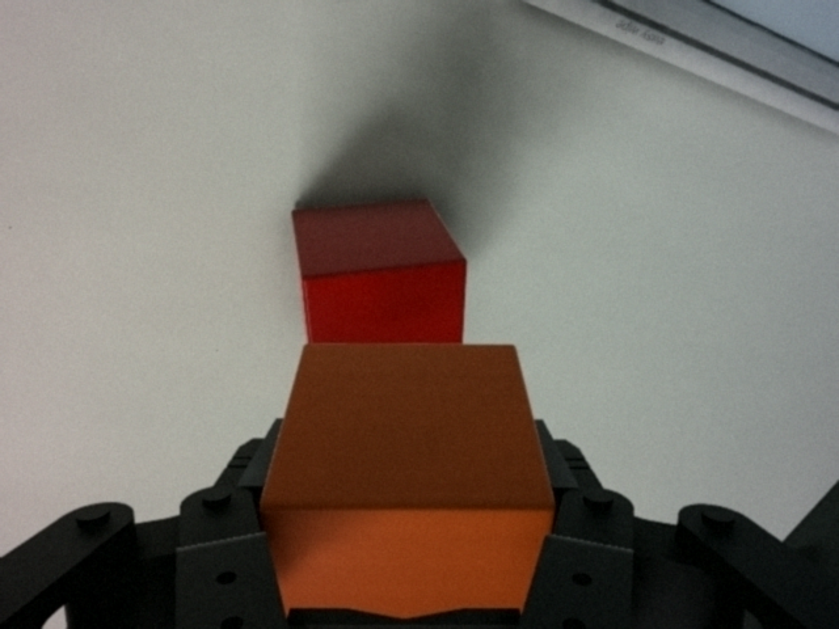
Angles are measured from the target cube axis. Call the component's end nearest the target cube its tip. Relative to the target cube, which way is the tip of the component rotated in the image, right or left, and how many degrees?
Right, 12 degrees

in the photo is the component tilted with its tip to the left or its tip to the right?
right

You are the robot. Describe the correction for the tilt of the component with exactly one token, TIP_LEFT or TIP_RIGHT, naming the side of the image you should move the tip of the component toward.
TIP_LEFT

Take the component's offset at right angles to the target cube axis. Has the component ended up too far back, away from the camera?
No

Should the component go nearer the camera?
No

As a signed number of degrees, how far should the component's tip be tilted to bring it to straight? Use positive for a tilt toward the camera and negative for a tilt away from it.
+5°

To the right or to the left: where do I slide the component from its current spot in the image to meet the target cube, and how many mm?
To the right, 1.7 mm

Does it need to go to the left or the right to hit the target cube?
right
